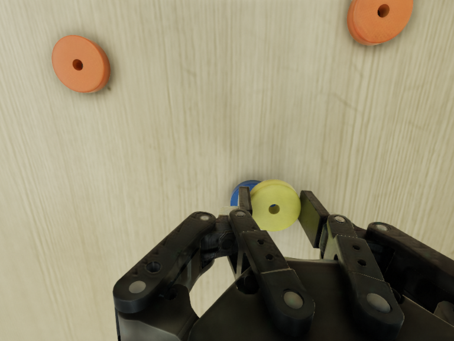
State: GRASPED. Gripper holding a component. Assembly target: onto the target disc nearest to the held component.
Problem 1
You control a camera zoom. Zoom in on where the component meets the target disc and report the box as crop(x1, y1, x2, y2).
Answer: crop(200, 110, 340, 250)
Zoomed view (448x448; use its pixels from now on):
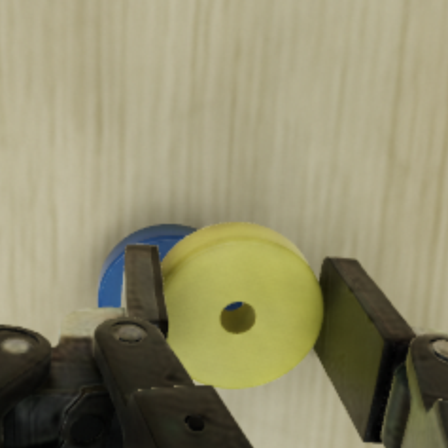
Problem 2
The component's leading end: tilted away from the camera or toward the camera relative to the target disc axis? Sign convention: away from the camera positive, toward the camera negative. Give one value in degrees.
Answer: -2
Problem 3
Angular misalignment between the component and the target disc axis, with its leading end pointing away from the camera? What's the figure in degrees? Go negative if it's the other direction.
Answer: -2
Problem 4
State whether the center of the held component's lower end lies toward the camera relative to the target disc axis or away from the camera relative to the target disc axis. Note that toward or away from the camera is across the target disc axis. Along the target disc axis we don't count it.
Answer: Toward
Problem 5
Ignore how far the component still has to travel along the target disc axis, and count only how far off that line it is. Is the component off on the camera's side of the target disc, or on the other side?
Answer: the camera's side
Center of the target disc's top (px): (170, 304)
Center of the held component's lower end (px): (230, 295)
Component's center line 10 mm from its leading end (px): (238, 317)
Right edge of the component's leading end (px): (311, 277)
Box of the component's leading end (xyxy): [149, 220, 312, 366]
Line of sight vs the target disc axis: 27°
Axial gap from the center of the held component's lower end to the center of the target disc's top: 20 mm
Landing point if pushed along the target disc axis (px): (218, 259)
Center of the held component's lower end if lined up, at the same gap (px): (176, 343)
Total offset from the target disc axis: 17 mm
